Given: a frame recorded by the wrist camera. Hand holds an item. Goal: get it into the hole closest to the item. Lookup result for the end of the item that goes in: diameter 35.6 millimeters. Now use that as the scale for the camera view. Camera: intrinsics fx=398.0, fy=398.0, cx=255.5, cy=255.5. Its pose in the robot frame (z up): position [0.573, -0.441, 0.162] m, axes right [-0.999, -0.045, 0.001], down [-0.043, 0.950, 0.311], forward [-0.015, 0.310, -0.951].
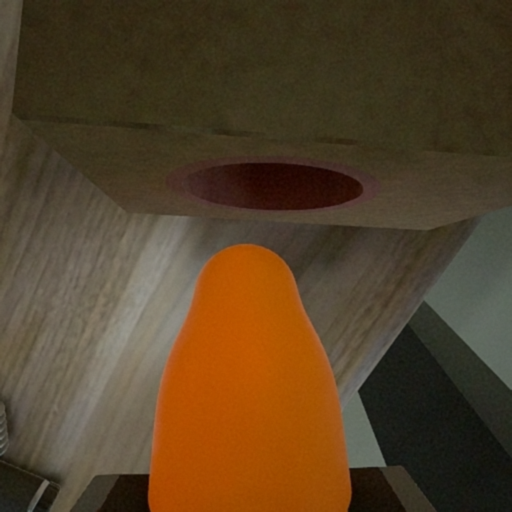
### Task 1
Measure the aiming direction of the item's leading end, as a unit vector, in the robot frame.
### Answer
[0.07, -0.88, -0.46]
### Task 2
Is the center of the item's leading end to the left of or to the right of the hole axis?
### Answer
left
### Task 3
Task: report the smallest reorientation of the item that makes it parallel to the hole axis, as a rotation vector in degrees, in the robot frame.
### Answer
[-4, 2, -3]
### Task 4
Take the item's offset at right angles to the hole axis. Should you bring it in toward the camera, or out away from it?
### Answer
In toward the camera
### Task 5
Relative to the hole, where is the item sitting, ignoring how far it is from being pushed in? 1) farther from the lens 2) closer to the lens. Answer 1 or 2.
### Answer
1
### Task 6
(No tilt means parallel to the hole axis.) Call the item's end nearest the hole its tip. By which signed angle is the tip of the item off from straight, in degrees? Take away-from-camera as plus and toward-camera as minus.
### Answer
+4°
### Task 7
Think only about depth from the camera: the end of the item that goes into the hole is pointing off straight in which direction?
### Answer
Away from the camera
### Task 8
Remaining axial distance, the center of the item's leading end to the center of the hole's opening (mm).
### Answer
11 mm
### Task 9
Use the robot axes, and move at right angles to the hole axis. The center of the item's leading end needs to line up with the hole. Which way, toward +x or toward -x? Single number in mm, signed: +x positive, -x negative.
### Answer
-5
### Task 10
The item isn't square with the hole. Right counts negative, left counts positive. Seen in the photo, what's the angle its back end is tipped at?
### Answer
-4°
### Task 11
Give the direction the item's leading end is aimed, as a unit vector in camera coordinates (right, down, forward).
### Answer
[-0.03, -0.99, 0.16]
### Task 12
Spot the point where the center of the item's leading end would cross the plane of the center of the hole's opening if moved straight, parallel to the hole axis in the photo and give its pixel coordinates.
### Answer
(247,192)
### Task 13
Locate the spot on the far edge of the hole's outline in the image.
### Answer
(268,210)
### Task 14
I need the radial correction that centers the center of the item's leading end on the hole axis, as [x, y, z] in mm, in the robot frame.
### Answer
[-5.2, -0.6, 1.4]
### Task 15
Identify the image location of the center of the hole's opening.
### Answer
(271,191)
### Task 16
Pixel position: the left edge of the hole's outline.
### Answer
(183,188)
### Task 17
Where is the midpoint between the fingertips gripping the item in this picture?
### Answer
(250,500)
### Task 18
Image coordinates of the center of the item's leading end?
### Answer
(244,245)
